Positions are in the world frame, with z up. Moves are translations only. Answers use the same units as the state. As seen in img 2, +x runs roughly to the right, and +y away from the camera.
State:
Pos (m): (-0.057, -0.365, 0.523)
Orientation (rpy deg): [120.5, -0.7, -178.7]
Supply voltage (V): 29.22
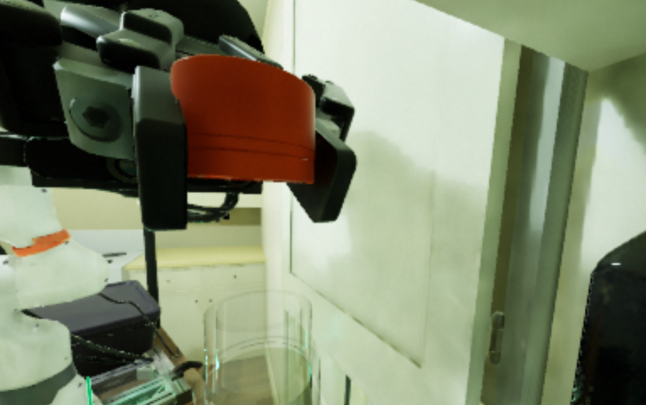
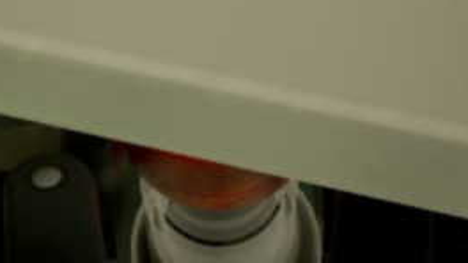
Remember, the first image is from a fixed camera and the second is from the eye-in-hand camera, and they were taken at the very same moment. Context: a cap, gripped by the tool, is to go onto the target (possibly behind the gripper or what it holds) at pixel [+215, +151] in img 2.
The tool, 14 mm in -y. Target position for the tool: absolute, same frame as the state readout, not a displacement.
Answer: (-0.057, -0.379, 0.523)

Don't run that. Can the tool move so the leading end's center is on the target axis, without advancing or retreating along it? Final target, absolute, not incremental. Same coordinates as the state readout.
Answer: (-0.058, -0.361, 0.523)
